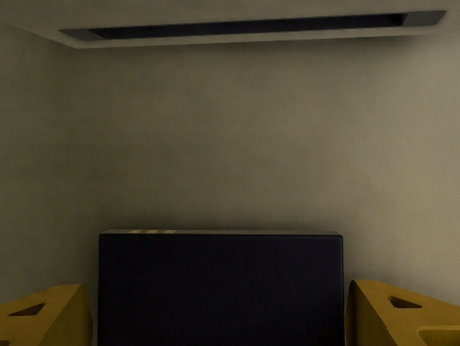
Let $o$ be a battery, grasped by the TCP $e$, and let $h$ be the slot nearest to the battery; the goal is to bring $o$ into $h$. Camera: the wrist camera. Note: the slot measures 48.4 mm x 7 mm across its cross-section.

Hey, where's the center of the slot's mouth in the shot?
(239, 27)

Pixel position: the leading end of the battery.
(220, 231)

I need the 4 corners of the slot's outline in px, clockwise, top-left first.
(85, 29), (408, 13), (401, 25), (107, 39)

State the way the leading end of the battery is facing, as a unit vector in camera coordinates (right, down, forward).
[0.00, -1.00, 0.05]

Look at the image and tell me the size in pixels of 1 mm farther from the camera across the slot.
1.6

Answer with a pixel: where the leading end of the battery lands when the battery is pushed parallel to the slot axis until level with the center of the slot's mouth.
(221, 53)

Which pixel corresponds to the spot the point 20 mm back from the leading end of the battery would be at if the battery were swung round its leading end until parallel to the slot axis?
(219, 332)

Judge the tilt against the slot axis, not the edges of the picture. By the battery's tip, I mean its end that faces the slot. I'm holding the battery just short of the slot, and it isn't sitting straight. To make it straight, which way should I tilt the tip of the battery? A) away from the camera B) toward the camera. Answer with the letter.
B

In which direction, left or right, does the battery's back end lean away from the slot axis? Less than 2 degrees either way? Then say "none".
none

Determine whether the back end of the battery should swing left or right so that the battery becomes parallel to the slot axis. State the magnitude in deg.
Left, 1 degree

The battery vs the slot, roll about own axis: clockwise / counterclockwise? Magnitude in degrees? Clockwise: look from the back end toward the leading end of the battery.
Clockwise, 9 degrees

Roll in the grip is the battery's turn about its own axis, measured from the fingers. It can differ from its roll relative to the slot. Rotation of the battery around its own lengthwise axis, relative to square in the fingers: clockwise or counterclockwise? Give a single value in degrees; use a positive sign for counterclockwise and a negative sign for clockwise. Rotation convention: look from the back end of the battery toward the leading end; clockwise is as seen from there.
+5

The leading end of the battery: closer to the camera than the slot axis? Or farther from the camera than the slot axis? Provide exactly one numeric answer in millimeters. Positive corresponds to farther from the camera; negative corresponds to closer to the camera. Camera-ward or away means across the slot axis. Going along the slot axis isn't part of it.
+21.0

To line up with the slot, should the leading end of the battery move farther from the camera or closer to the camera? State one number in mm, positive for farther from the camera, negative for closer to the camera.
-21.0
